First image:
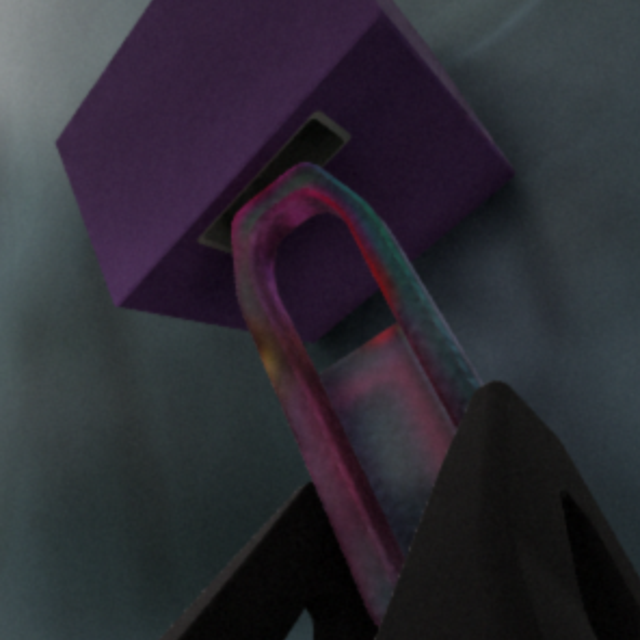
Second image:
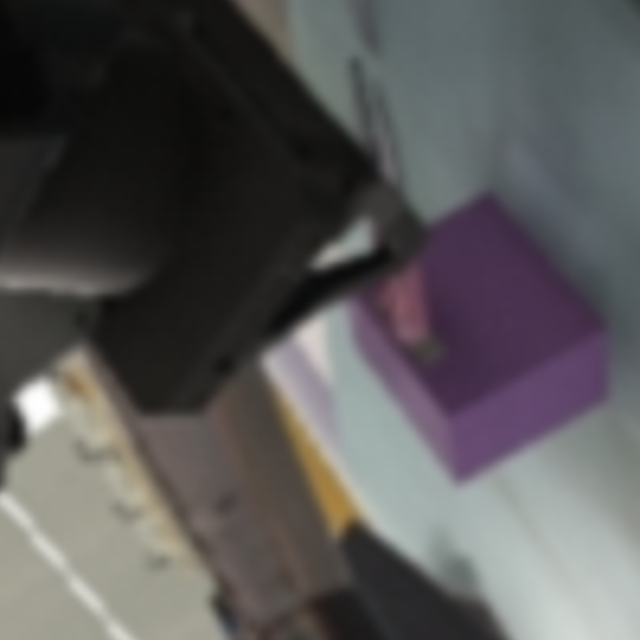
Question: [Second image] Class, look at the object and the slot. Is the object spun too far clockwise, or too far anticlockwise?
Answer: clockwise
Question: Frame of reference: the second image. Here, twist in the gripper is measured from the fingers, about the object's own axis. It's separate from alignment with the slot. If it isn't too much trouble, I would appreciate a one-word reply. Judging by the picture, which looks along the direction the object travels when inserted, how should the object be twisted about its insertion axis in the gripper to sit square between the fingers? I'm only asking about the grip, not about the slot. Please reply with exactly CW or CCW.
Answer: CCW
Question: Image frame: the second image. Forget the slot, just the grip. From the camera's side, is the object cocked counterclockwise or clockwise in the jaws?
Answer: clockwise
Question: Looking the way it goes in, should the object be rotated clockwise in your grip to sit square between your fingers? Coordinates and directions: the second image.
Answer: No
